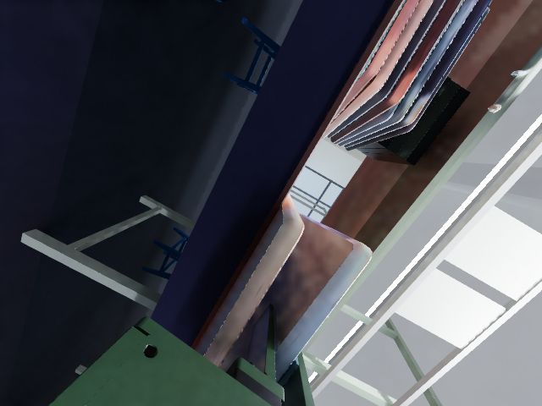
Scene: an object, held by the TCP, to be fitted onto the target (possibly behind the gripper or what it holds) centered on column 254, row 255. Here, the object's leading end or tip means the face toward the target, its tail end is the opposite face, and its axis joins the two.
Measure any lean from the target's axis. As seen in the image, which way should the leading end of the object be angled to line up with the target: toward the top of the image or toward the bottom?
bottom
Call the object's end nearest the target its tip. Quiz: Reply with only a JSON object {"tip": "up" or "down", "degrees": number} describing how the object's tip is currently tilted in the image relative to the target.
{"tip": "up", "degrees": 7}
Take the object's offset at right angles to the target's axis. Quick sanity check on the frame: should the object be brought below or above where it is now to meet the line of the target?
Above
